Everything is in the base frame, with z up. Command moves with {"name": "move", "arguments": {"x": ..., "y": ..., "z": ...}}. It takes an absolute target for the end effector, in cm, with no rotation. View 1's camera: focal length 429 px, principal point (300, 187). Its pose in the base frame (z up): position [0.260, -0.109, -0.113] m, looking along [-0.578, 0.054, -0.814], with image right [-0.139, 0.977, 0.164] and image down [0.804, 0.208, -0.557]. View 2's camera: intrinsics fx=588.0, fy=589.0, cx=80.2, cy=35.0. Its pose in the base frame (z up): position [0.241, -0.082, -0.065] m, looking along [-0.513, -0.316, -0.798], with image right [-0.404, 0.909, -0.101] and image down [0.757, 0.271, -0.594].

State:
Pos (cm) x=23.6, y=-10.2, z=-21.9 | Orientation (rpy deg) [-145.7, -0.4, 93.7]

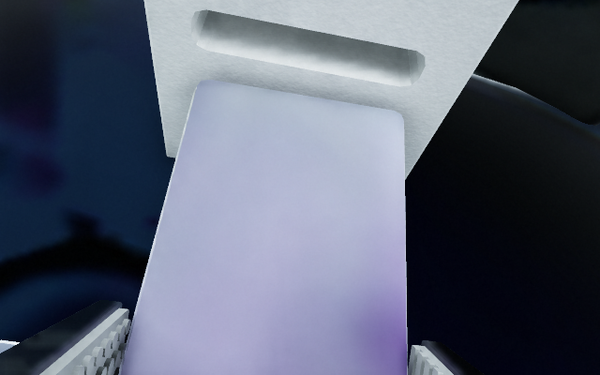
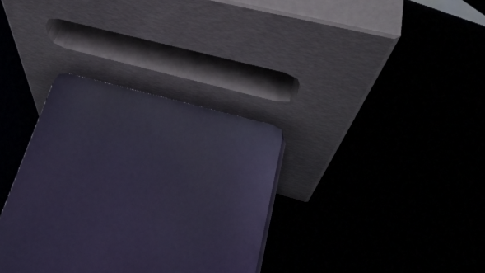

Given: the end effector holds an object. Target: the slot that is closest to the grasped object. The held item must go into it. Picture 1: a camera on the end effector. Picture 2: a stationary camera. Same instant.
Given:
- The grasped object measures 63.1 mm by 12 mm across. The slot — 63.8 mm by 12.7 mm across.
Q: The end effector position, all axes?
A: x=23.6, y=-10.2, z=-21.9
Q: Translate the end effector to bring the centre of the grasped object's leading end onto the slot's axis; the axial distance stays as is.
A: {"name": "move", "arguments": {"x": 23.6, "y": -10.3, "z": -20.1}}
